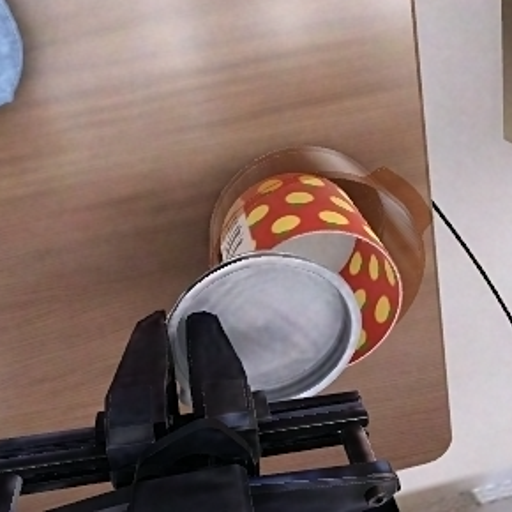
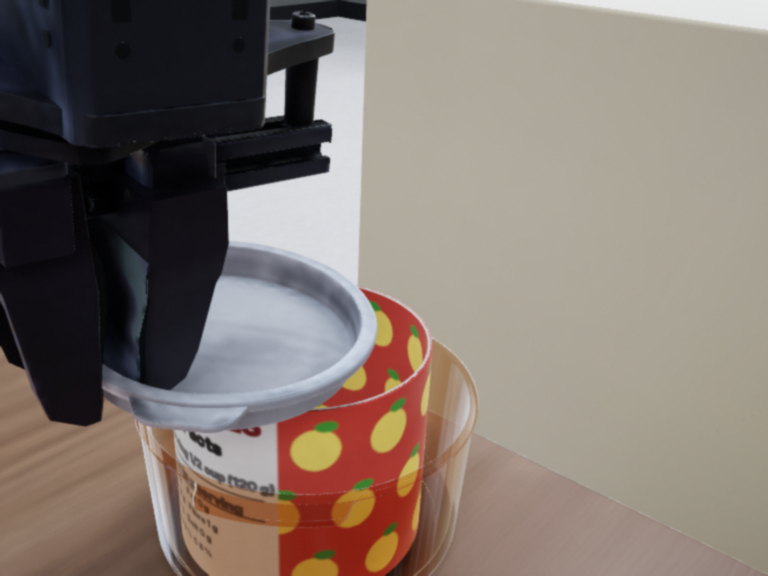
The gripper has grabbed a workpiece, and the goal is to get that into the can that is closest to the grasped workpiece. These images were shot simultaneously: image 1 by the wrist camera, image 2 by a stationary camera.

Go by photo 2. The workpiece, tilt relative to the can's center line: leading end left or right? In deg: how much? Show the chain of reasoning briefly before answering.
Leading end at (219, 345)
10 mm back along its center line: (220, 305)
If it were straight, that would be at (217, 304)
The difference has a component of 3.2 px right
At about 4.81 px/mm, that's 3.2 / 4.81 = 0.7 mm
Its rear end leans asin(0.7 / 10) = 4° that way, so its leading end points left
Final answer: left, 4°
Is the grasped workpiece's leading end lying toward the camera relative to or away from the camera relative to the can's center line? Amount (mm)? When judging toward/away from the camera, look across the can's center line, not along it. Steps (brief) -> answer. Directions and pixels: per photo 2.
Photo 2: leading end at (219, 345), can at (301, 336)
Photo 1: leading end at (260, 321), can at (318, 306)
Let g be the gap along the axis, d the offset away from photo 2's camera, and s the offset to the right in photo 2
s ≈ -18.4 mm
In photo 2 it looks -1.8 mm out along the axis: 0.87 g + 0.5 d + 0.03 s = -1.8
In photo 1 it looks -2.7 mm out along the axis: 0.6 g - 0.49 d + 0.63 s = -2.7
Solving: g = 5.3 mm, d = -11.7 mm
Final answer: toward, 11.7 mm
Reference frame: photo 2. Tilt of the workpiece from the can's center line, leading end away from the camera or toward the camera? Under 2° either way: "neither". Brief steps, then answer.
Leading end at (219, 345)
10 mm back along its center line: (220, 305)
If it were straight, that would be at (217, 304)
The difference has a component of 1.2 px toward the camera
At about 2.19 px/mm, that's 1.2 / 2.19 = 0.5 mm
Its rear end leans asin(0.5 / 10) = 3° that way, so its leading end points away from the camera
Final answer: away
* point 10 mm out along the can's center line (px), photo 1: (325, 323)
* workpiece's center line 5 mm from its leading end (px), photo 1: (262, 331)
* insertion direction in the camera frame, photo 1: [-0.12, -0.39, 0.91]
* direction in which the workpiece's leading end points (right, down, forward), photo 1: [-0.15, -0.46, 0.87]
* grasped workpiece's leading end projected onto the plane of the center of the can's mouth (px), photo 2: (220, 365)
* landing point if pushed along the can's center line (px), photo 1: (258, 312)
